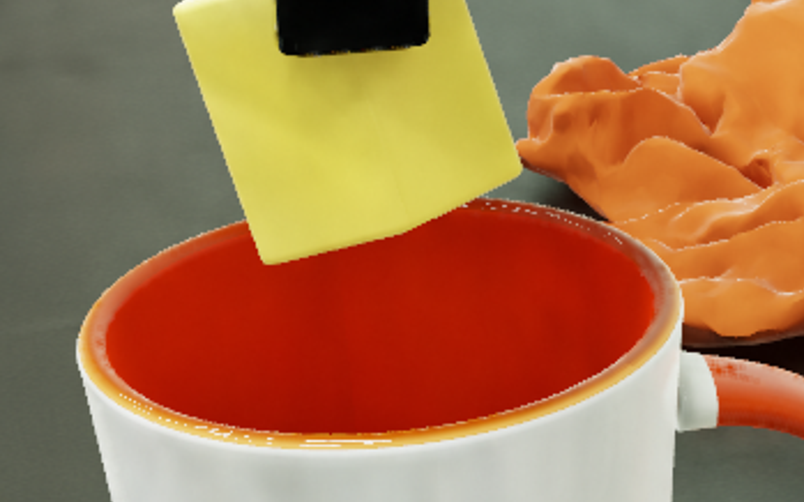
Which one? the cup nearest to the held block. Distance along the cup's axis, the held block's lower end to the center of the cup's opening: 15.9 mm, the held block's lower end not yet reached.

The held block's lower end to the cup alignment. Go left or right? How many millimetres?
left, 3.0 mm
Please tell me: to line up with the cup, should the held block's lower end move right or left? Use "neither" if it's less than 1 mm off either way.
left
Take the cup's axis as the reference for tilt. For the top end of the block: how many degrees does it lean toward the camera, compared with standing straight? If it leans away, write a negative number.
-14°
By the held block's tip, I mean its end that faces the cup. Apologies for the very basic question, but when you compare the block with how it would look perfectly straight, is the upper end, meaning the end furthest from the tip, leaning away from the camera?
Yes
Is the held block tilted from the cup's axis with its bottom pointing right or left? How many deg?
right, 14°
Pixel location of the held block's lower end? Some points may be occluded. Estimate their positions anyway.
(390, 214)
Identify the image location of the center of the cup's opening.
(378, 309)
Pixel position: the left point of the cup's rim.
(100, 333)
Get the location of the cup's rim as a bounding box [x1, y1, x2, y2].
[102, 201, 657, 430]
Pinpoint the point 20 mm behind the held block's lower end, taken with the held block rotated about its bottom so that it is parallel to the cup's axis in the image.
(379, 87)
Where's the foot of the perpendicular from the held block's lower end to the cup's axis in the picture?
(369, 210)
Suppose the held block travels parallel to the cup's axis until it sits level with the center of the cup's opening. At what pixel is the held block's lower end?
(398, 313)
